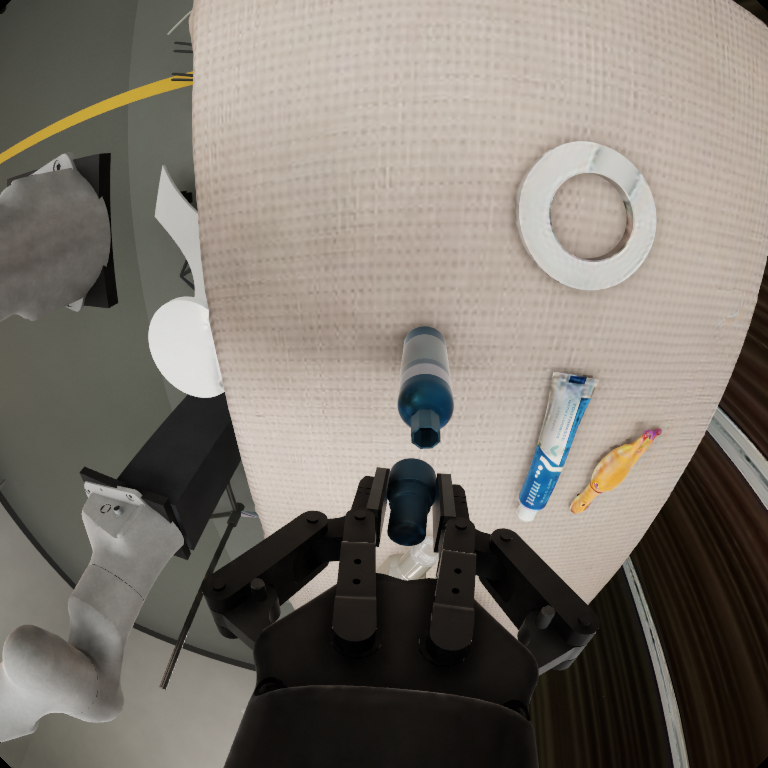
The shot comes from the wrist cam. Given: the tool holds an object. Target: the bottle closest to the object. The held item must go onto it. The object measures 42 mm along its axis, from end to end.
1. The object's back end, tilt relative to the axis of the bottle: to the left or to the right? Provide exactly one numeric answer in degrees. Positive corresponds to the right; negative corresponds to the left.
-1
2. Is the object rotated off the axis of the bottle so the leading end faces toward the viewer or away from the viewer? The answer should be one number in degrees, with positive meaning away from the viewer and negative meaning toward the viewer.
+3
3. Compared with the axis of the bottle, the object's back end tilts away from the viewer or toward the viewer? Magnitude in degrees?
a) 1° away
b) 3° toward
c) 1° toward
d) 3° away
b
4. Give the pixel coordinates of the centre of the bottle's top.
(425, 437)
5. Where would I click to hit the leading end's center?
(413, 475)
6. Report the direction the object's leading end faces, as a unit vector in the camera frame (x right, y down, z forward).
[0.11, -0.46, 0.88]
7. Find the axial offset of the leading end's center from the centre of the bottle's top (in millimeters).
34
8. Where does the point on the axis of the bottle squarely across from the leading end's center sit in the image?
(425, 477)
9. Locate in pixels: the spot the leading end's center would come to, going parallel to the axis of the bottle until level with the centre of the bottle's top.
(414, 435)
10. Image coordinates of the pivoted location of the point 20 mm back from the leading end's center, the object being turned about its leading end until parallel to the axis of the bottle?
(411, 503)
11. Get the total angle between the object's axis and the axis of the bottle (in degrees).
3
